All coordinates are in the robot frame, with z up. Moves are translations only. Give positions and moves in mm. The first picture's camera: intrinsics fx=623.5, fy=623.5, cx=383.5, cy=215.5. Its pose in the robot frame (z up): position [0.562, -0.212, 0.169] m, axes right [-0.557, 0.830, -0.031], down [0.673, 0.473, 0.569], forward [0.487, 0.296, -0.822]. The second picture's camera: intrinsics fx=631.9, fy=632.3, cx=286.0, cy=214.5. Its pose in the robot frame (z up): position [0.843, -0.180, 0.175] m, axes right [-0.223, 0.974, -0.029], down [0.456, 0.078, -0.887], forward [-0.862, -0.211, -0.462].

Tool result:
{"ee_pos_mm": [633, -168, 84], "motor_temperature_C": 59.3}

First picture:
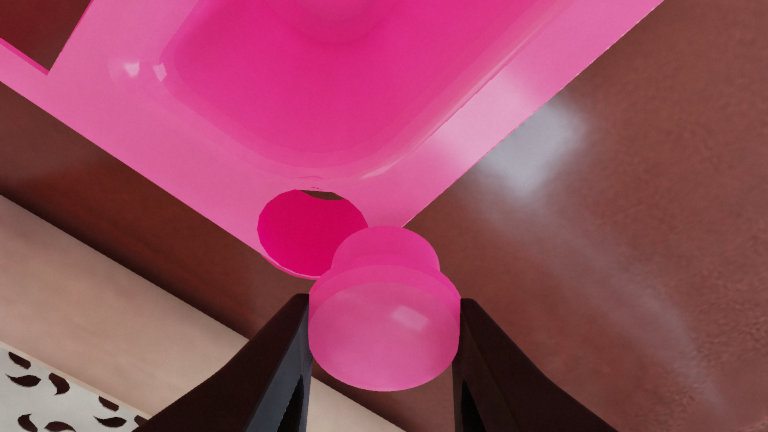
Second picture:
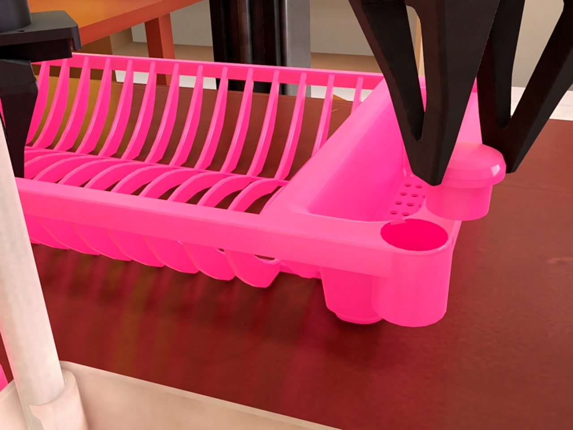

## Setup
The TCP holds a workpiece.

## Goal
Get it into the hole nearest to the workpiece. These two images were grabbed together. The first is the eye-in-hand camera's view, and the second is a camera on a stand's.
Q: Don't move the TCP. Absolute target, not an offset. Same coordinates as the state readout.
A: [633, -168, 84]
